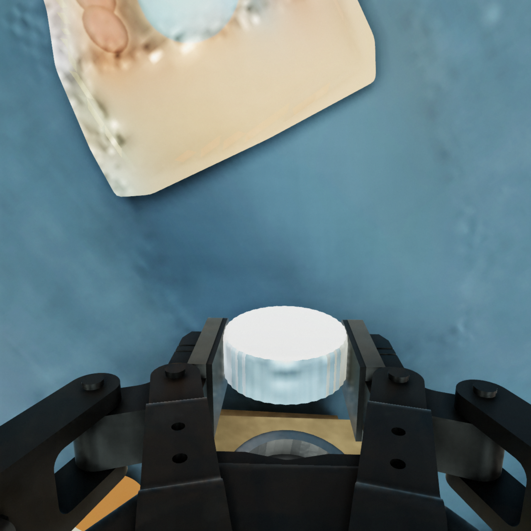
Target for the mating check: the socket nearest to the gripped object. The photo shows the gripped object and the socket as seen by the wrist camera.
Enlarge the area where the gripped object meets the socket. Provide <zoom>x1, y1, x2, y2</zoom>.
<zoom>80, 211, 400, 531</zoom>
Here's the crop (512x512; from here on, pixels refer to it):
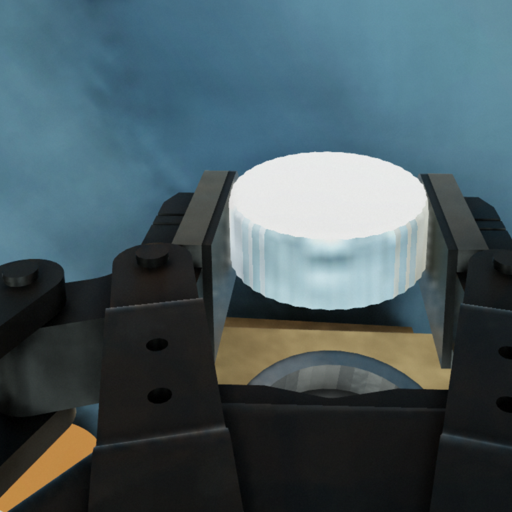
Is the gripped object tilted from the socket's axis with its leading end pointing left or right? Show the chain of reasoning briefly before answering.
Leading end at [327, 252]
10 mm back along its center line: [328, 208]
If it were straight, that would be at [334, 214]
The difference has a component of 7.5 px left
At about 5.14 px/mm, that's 7.5 / 5.14 = 1.5 mm
Its tail end leans asin(1.5 / 10) = 9° that way, so its leading end points right
So: Right
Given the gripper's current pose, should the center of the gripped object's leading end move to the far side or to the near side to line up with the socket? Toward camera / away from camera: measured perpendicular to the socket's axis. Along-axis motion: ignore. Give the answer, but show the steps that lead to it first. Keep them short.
Leading end at [327, 252], socket at [343, 449]
Gap along the axis ≈ 40.0 mm
Pushed straight in, it lands at [305, 384]
Its miss has a component of 54.1 px to the far side
Scale that way ≈ 3.98 px/mm
Offset = 54.1 / 3.98 = 13.6 mm
So: Near side
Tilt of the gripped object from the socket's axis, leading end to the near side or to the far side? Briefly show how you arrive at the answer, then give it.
If it were straight, the gripped object would be seen about 48° from end-on
It's seen about 59° from end-on
Its tail end leans 59 - 48 = 11° to the far side, so its leading end points to the near side
So: Near side
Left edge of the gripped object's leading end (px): [233, 244]
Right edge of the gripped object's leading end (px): [426, 261]
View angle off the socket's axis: 35°
